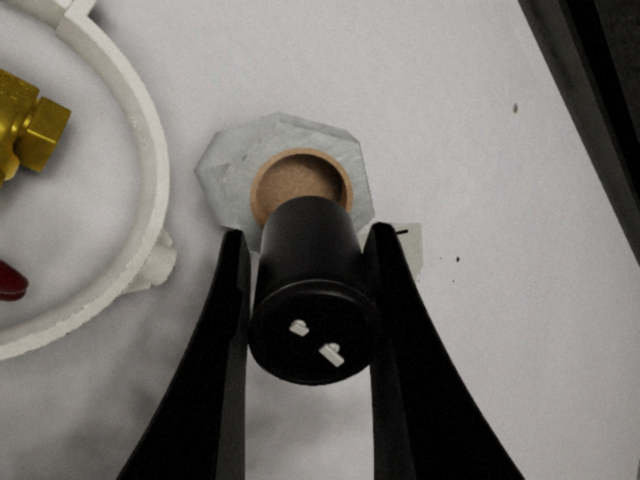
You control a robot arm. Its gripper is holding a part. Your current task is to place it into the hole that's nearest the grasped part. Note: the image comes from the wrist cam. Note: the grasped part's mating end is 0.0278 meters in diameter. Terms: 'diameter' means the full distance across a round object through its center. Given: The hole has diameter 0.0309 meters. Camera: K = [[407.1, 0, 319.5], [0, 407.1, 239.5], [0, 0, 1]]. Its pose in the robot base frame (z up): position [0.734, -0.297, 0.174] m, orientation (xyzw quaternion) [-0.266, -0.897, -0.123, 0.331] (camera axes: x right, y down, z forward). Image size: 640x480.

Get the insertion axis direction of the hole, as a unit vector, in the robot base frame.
[-0.64, -0.01, -0.77]
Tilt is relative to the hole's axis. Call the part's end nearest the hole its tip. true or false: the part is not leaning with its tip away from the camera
true
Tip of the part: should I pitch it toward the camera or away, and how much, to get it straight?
Away, 7°
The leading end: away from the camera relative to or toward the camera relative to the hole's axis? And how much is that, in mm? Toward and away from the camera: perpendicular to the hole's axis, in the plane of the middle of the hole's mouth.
5.5 mm away
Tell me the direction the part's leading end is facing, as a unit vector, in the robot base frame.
[-0.71, -0.11, -0.70]
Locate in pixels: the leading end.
(309, 235)
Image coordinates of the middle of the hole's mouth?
(302, 199)
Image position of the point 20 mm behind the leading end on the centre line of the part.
(311, 274)
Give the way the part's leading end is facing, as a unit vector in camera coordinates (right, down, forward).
[-0.05, -0.52, 0.85]
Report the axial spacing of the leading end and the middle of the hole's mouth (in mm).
18.5
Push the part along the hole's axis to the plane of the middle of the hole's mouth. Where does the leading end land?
(305, 214)
